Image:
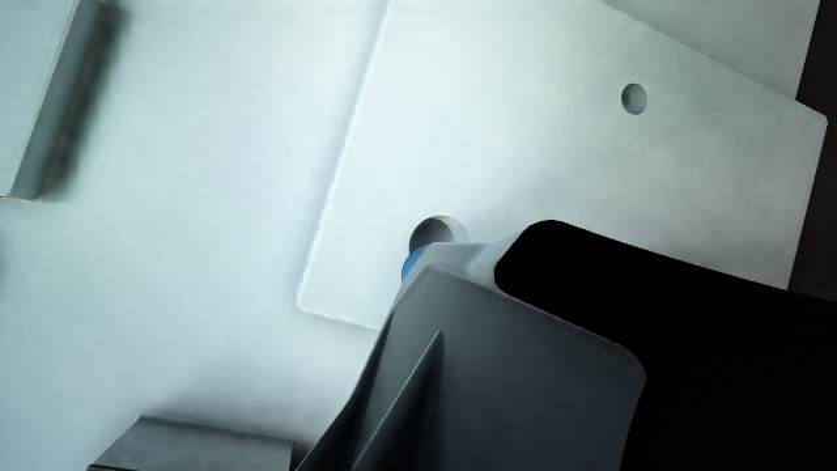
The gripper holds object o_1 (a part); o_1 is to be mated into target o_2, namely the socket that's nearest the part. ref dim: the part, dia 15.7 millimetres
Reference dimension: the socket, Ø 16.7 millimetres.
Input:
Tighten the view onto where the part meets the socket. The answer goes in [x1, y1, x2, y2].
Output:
[320, 150, 540, 370]
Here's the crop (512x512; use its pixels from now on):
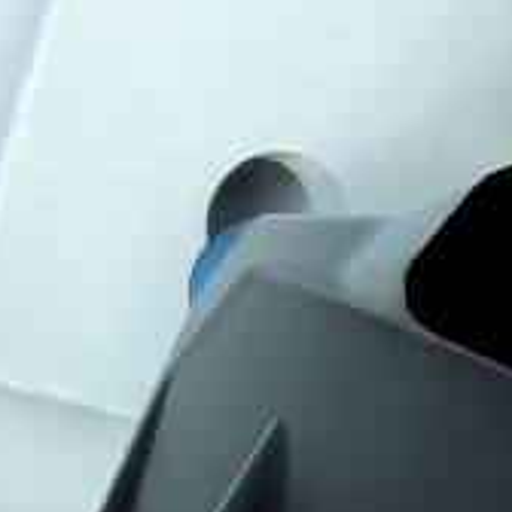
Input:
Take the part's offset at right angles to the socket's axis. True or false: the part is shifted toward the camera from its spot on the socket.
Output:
True
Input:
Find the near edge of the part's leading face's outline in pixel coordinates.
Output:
(190, 269)
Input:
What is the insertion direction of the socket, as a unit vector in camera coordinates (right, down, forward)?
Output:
[-0.22, -0.01, 0.98]
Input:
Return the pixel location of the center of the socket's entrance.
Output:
(281, 227)
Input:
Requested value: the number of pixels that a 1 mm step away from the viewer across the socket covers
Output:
8.6
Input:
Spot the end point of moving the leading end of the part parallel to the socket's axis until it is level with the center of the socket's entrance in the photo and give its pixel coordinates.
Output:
(255, 288)
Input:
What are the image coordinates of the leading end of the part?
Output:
(258, 290)
